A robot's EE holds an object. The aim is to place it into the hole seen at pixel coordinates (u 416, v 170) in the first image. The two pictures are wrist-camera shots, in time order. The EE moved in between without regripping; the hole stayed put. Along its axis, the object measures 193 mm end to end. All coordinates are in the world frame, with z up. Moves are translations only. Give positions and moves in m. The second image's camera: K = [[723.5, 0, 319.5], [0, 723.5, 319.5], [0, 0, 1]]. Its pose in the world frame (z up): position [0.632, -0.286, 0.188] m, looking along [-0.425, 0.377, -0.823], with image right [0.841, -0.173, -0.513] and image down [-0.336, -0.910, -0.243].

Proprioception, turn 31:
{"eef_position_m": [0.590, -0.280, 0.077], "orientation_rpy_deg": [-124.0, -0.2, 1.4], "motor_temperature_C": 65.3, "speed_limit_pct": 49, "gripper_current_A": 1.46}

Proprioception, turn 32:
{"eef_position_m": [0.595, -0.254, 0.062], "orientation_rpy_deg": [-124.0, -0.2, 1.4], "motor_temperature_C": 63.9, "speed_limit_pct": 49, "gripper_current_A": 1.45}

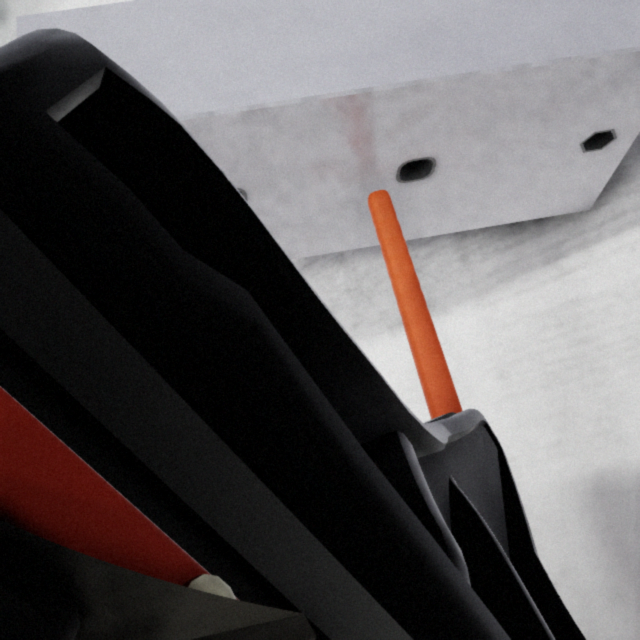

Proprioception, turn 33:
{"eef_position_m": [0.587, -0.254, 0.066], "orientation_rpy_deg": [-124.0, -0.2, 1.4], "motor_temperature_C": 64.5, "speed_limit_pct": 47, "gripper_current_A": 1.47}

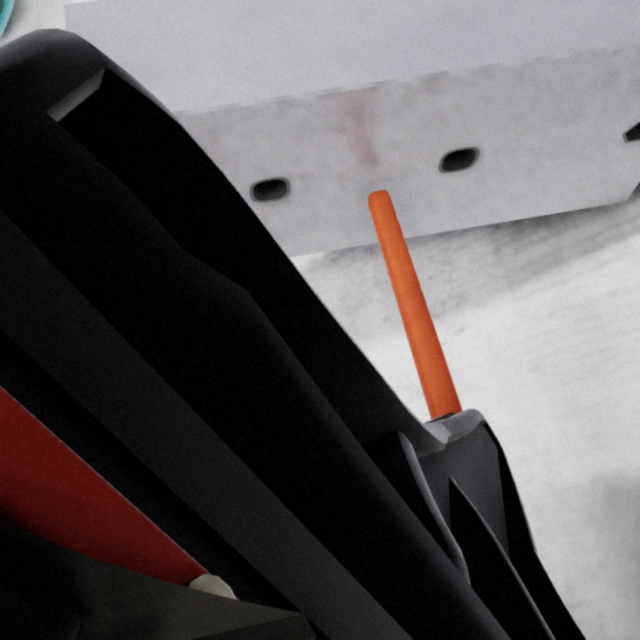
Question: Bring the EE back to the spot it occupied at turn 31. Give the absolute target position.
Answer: [0.590, -0.280, 0.077]
